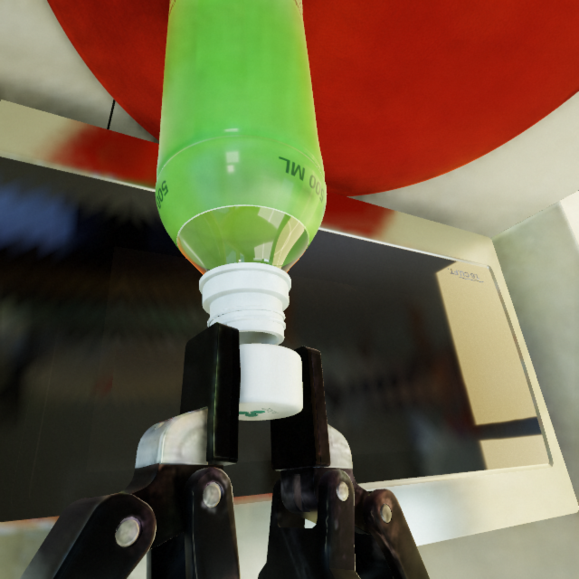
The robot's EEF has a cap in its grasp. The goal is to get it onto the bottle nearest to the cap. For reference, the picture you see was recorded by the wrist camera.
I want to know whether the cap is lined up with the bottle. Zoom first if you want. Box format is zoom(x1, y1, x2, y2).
zoom(170, 260, 340, 430)
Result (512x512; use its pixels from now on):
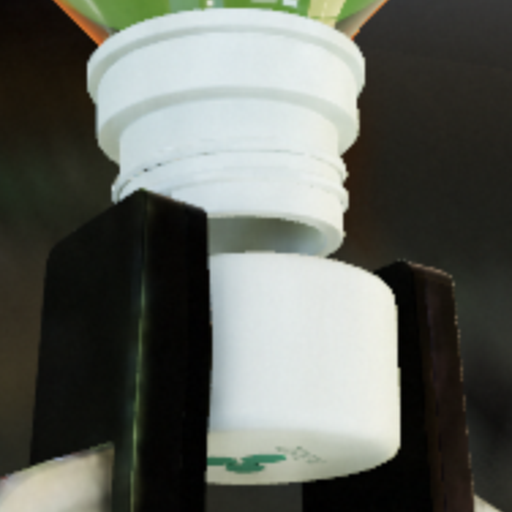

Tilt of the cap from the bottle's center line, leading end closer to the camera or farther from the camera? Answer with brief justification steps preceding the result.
If it were straight, the cap would be seen about 75° from end-on
It's seen about 71° from end-on
Its rear end leans 75 - 71 = 4° closer to the camera, so its leading end points farther from the camera
Answer: Farther

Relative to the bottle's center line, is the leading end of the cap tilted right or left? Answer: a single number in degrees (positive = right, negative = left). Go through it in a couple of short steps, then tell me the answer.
Leading end at (258, 297)
10 mm back along its center line: (257, 388)
If it were straight, that would be at (261, 389)
The difference has a component of 4.3 px left
At about 9.48 px/mm, that's 4.3 / 9.48 = 0.5 mm
Its rear end leans asin(0.5 / 10) = 3° that way, so its leading end points right
Answer: 3

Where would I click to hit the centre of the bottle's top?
(232, 246)

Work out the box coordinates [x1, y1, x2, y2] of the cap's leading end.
[119, 248, 393, 337]

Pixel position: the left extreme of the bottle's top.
(118, 252)

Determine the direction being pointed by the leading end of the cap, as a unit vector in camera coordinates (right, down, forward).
[-0.03, -0.88, 0.47]

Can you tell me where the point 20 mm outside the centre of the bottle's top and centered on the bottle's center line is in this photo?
(238, 430)

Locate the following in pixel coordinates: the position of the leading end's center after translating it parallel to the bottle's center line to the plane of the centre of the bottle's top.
(256, 245)

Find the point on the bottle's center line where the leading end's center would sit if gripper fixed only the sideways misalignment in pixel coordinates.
(234, 298)

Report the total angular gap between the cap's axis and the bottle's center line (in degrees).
5 degrees
